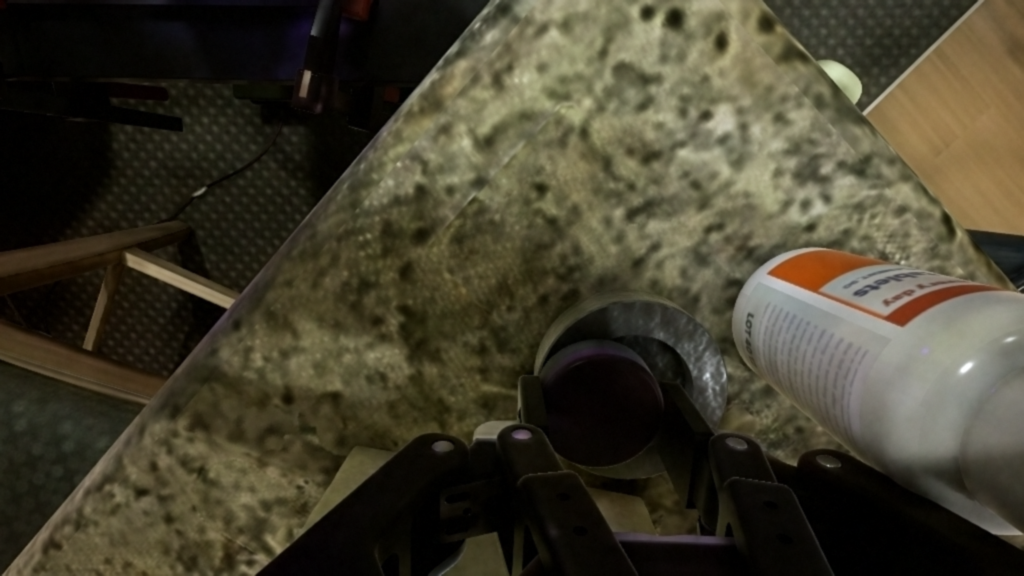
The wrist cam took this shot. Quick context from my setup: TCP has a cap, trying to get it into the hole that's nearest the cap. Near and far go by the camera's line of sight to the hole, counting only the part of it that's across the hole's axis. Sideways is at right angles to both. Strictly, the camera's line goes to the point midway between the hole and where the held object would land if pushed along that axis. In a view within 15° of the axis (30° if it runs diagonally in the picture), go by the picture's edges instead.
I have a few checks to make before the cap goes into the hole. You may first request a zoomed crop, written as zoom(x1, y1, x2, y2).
zoom(520, 206, 890, 576)
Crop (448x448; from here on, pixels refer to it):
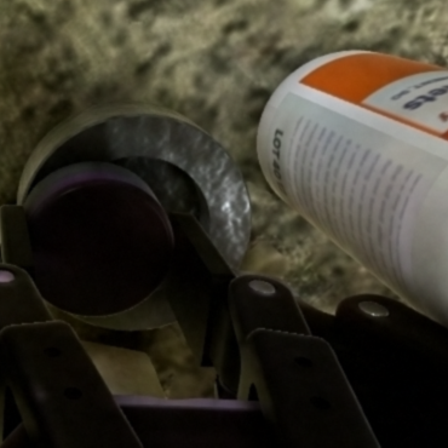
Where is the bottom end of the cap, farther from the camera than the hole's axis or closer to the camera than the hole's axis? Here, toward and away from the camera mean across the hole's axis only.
Closer
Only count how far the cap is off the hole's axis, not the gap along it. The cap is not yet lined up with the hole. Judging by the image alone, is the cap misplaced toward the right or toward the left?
Toward the left
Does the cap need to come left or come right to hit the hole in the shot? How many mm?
Right, 11.6 mm
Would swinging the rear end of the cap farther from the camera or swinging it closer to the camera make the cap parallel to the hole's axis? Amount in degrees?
4° closer
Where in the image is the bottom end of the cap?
[89, 227]
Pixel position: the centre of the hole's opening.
[135, 227]
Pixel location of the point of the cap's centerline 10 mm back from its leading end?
[95, 245]
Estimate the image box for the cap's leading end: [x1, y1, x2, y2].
[17, 160, 160, 290]
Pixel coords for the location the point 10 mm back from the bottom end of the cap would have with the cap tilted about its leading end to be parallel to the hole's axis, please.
[95, 243]
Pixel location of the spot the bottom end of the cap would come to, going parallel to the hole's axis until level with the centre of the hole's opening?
[88, 225]
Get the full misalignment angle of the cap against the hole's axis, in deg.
4
